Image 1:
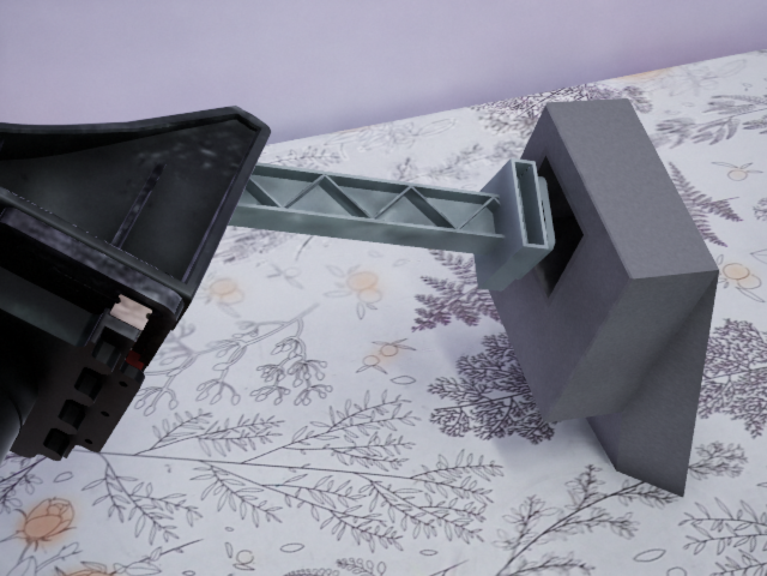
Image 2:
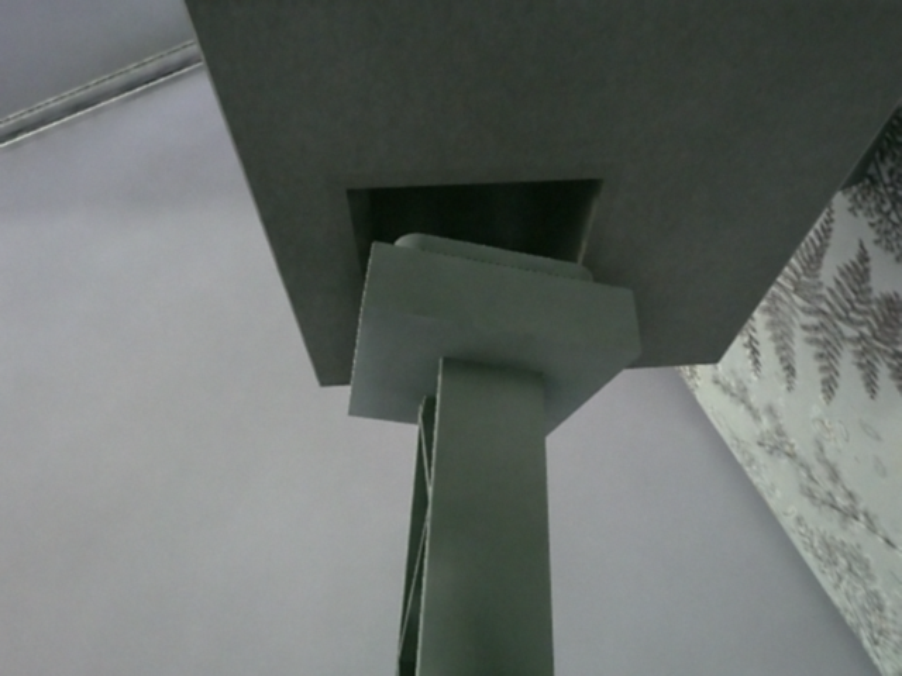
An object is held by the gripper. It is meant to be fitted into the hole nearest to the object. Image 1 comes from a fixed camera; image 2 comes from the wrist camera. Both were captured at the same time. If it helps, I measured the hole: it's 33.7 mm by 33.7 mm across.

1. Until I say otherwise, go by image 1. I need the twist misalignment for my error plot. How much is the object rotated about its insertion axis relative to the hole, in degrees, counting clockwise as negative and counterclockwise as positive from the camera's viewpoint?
-12°
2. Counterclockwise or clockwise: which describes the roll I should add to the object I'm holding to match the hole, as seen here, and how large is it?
Counterclockwise, 12°.
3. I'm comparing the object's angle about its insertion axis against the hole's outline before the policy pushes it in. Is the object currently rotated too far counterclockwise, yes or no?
No.
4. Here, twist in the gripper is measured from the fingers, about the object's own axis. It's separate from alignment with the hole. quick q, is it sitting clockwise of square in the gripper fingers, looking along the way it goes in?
yes
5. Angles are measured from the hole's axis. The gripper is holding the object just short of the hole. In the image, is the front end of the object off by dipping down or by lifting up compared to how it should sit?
down
